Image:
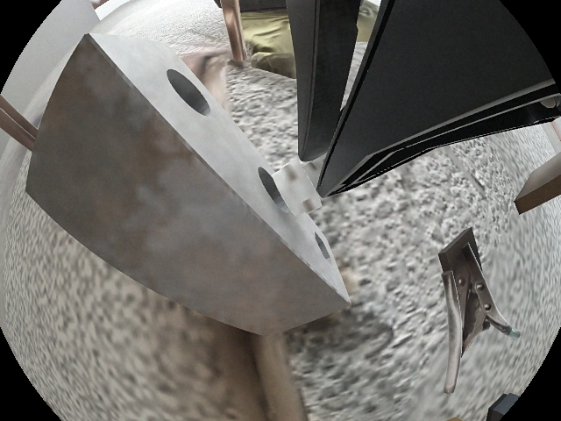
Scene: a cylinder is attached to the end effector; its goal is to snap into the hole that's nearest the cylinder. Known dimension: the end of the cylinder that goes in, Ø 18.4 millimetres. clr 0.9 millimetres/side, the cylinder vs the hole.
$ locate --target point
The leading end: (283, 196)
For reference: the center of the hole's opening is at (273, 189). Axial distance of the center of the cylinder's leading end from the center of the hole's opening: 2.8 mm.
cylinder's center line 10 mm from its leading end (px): (308, 182)
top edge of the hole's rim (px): (259, 166)
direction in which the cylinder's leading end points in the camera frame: [-0.86, 0.49, 0.11]
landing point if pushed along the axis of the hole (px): (276, 200)
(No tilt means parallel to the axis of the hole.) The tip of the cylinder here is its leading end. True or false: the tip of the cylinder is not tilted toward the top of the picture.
False
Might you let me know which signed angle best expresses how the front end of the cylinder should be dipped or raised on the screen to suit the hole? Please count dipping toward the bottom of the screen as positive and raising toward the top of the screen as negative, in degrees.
+2°
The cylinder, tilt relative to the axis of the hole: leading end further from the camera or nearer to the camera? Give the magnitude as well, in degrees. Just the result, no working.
nearer, 8°
